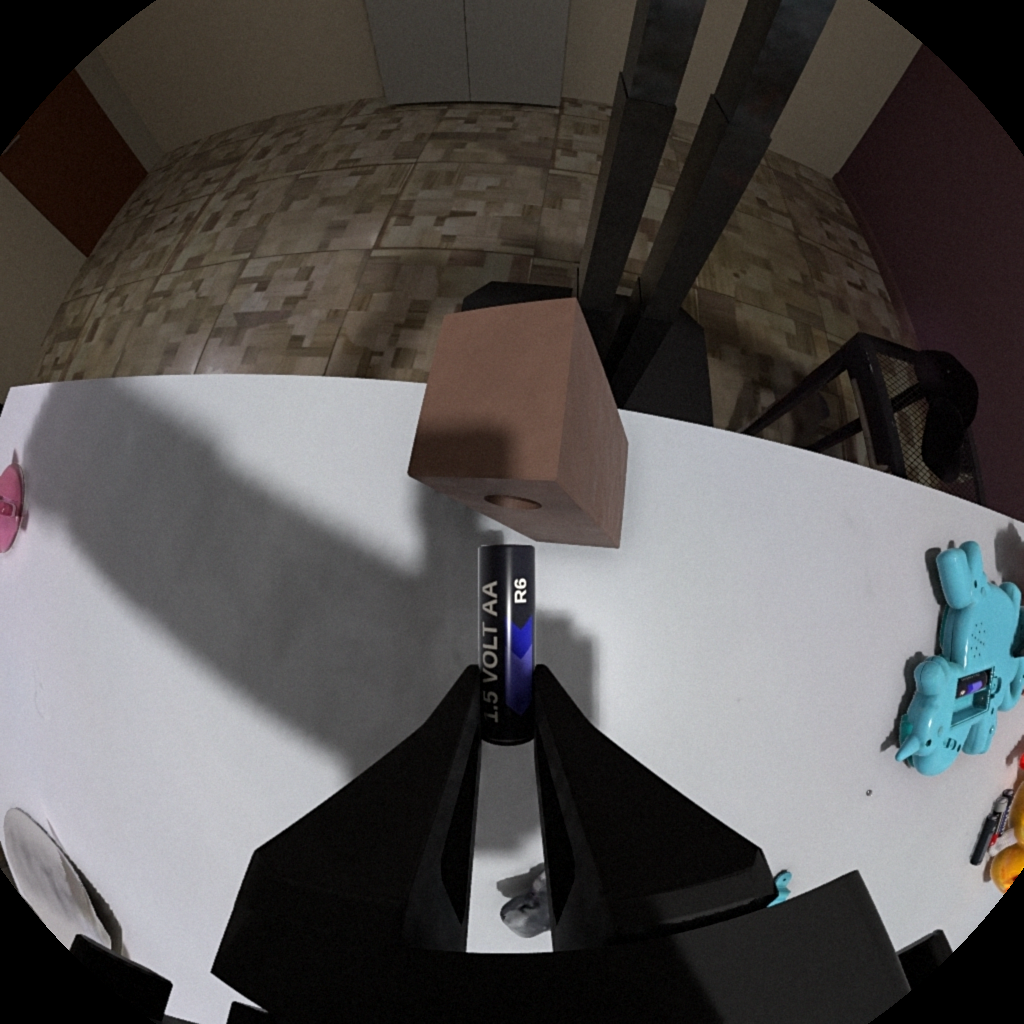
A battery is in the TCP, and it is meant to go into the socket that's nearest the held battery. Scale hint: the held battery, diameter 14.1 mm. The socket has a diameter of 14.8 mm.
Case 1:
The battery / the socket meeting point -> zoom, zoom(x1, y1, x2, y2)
zoom(340, 420, 690, 770)
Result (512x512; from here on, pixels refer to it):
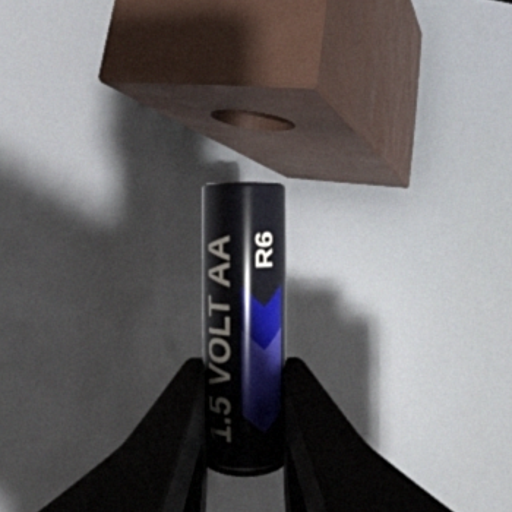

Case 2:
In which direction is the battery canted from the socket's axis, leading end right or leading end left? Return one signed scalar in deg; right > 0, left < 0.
-8

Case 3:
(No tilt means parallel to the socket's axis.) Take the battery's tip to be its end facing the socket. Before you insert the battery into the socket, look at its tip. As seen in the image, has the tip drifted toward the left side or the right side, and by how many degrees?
The left side, 8 degrees

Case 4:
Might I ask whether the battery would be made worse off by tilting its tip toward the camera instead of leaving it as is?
Yes

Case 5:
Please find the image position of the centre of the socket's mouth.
(252, 120)

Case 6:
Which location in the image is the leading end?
(243, 183)

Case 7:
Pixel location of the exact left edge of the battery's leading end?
(202, 183)

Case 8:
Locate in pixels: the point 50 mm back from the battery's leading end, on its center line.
(245, 467)

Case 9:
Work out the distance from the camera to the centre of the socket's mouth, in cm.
10.7 cm

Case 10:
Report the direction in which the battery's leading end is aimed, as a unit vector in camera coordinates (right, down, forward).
[0.00, -0.99, 0.14]

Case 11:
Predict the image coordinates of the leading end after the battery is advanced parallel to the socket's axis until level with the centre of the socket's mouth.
(252, 121)

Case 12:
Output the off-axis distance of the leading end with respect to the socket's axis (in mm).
0.5 mm
